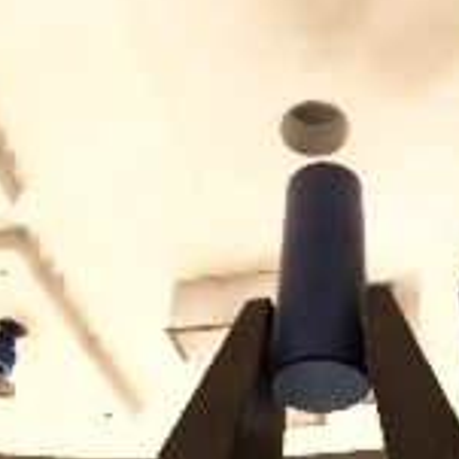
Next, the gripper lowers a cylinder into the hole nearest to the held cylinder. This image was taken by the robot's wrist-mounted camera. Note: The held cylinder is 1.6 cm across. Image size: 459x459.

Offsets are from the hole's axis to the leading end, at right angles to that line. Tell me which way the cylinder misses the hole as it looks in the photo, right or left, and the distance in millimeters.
Right, 2.4 millimeters
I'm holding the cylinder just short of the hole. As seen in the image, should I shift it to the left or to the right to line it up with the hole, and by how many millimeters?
To the left, 2.4 mm
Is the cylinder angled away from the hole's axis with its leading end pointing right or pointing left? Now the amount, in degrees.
0°
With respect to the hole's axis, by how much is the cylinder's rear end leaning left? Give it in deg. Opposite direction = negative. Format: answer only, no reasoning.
0
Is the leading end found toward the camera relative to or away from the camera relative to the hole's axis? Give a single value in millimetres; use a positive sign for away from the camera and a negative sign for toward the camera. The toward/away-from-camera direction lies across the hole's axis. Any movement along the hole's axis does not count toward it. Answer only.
-3.5
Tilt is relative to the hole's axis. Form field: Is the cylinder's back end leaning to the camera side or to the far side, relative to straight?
The back end leans 2° to the camera side.
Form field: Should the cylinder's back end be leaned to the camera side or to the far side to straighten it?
The back end should be leaned 2° to the far side.
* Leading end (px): x=324, y=190
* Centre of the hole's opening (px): x=314, y=129
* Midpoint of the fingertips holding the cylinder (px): x=317, y=309
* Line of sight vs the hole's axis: 36°
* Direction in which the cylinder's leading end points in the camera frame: [0.03, -0.55, 0.83]
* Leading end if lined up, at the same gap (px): x=312, y=203
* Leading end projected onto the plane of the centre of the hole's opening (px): x=324, y=118
